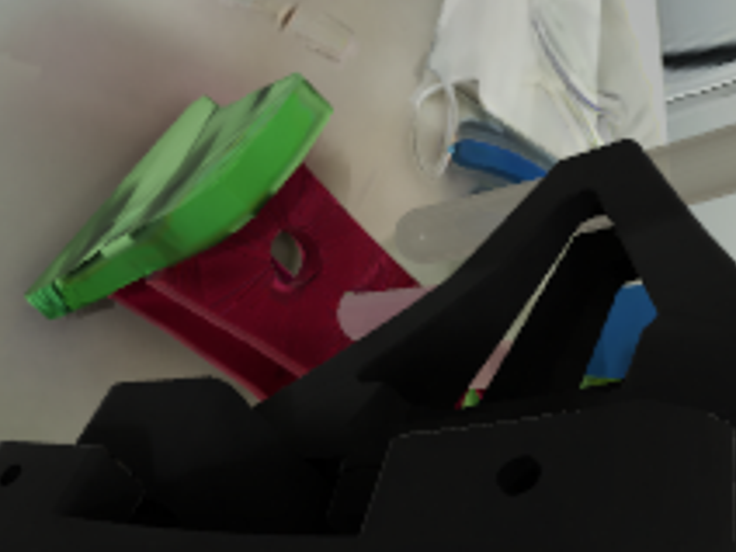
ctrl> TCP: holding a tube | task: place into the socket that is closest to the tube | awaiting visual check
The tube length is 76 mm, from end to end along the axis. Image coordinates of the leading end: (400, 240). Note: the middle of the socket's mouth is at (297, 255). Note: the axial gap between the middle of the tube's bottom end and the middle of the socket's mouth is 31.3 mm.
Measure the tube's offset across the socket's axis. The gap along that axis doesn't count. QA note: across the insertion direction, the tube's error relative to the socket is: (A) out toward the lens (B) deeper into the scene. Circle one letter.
B

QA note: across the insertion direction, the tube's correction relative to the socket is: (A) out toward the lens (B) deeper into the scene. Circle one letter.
A

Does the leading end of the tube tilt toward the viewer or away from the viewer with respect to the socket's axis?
Toward

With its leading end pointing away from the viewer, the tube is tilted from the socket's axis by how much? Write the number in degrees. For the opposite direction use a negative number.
-19

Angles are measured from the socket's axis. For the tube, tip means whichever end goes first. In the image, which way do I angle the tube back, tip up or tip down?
Tip up

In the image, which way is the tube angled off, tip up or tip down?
Tip down

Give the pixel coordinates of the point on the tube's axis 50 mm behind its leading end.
(647, 183)

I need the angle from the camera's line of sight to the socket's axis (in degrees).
30°

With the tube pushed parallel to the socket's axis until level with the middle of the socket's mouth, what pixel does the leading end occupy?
(315, 253)

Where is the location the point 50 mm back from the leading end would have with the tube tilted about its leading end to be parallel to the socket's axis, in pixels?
(598, 202)
